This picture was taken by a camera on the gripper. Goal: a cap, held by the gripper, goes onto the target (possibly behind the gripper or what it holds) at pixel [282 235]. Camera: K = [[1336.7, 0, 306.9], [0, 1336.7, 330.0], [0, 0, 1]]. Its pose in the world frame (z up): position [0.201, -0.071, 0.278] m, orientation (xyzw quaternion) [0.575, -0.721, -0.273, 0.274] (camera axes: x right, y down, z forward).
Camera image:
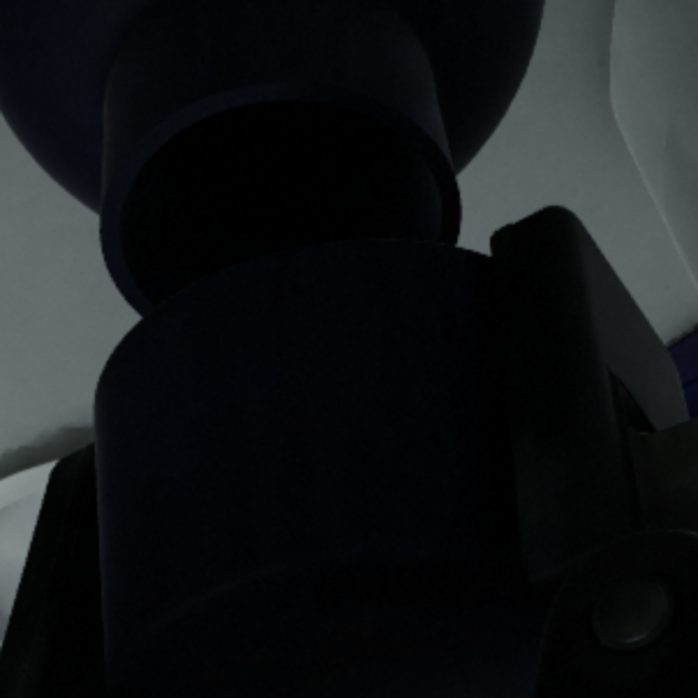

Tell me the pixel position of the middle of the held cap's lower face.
(333, 388)
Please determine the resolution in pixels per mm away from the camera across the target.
7.5
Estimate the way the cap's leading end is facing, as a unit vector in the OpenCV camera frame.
[-0.13, -0.80, 0.58]
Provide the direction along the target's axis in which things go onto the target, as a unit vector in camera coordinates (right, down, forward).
[-0.08, -0.71, 0.70]
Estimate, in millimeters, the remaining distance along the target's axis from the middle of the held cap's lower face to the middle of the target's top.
22 mm
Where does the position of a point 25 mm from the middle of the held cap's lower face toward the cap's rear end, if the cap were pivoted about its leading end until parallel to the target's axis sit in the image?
(364, 632)
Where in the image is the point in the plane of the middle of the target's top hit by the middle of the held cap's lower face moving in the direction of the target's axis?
(312, 226)
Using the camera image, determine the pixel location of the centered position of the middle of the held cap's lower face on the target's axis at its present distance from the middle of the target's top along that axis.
(299, 397)
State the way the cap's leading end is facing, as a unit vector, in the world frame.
[0.16, 0.02, -0.99]
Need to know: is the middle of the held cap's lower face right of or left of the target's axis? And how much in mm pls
right, 3 mm
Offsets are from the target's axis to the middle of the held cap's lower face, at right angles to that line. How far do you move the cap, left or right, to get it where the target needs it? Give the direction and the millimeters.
3 mm left
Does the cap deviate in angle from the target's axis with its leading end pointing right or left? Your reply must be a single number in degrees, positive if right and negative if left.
-2
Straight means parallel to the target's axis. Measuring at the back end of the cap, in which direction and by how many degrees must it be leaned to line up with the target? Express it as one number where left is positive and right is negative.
+2°
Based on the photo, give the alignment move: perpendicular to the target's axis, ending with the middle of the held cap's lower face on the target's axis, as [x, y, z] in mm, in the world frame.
[-0.3, 3.2, 0.0]
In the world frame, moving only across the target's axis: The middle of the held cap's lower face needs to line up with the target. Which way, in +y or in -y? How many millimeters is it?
+y, 3 mm
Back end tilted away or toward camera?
away
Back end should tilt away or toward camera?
toward
